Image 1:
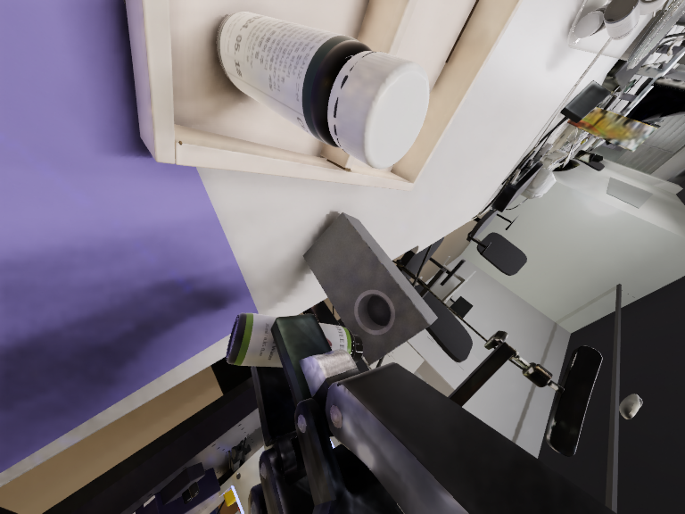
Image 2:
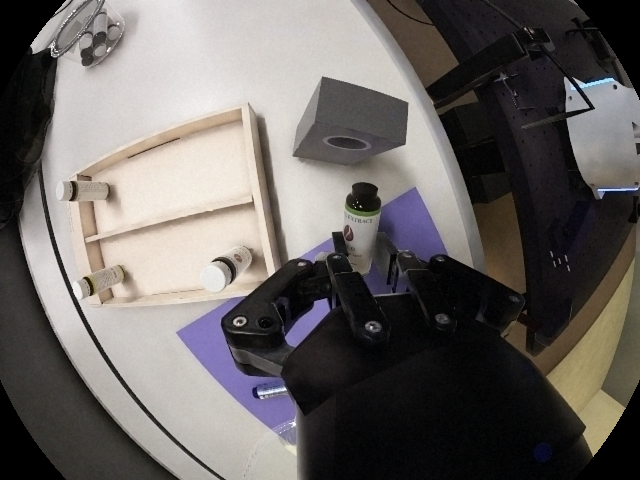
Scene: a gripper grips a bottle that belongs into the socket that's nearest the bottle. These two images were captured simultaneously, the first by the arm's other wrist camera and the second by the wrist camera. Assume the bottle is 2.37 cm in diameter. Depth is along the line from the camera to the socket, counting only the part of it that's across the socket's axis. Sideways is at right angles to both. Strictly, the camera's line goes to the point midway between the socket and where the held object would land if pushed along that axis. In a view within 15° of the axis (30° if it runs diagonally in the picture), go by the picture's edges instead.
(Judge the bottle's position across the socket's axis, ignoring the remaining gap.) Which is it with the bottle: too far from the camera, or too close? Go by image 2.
Too close to the camera, 9.8 mm.
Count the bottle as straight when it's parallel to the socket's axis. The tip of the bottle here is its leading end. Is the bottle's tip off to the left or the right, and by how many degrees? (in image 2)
The left, 3°
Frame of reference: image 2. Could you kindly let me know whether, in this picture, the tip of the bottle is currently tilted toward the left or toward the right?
The tip is tilted toward the left.
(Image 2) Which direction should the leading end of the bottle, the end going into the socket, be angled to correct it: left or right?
right
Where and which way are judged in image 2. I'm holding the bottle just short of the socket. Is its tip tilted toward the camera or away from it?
Toward the camera.
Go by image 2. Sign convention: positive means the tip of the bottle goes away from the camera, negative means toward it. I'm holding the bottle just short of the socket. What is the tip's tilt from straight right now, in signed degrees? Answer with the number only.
-31
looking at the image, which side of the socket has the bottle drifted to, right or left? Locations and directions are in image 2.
right
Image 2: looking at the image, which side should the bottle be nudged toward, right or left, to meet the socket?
left
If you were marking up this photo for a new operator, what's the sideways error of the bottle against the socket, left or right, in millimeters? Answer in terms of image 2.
Right, 15.0 mm
